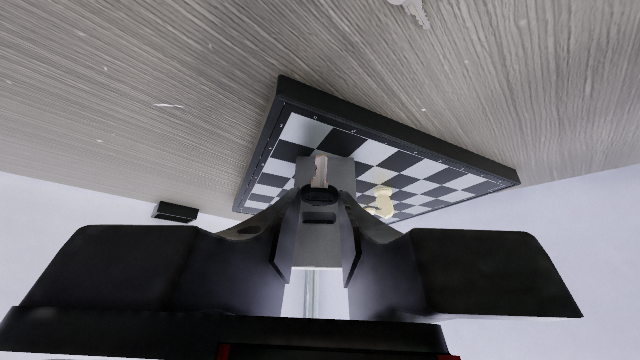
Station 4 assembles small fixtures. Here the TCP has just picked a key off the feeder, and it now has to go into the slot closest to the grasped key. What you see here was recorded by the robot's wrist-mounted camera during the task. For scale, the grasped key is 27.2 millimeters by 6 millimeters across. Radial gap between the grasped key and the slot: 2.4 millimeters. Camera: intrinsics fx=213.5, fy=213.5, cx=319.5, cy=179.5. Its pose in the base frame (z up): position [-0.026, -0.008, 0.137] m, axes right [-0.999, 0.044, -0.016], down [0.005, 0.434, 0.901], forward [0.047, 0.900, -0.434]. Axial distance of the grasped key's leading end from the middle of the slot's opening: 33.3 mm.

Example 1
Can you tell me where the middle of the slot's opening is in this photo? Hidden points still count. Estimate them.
(318, 217)
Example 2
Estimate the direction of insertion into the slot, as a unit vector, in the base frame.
[0.06, 1.00, 0.00]
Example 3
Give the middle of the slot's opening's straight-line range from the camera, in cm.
19.1 cm
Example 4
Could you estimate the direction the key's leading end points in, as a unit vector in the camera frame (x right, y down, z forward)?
[-0.01, 0.46, 0.89]
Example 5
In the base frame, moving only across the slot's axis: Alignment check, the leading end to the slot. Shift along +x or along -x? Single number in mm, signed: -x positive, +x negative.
-0.6
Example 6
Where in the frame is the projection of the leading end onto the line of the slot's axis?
(318, 205)
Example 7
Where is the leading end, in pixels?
(319, 202)
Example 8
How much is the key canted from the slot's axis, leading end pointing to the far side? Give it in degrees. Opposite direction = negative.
-1
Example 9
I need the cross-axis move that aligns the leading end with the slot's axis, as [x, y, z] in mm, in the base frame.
[0.6, 0.0, 1.9]
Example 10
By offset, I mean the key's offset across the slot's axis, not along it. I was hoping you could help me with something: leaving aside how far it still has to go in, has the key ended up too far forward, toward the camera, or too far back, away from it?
back
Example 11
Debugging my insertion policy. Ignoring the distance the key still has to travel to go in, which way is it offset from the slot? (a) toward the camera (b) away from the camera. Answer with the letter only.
b
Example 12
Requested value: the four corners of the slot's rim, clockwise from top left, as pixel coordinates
(300, 211), (336, 212), (336, 224), (299, 223)
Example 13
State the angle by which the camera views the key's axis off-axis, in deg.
21
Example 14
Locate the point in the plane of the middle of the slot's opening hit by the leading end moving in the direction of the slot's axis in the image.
(318, 215)
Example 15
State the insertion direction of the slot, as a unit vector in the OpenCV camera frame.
[-0.01, 0.43, 0.90]
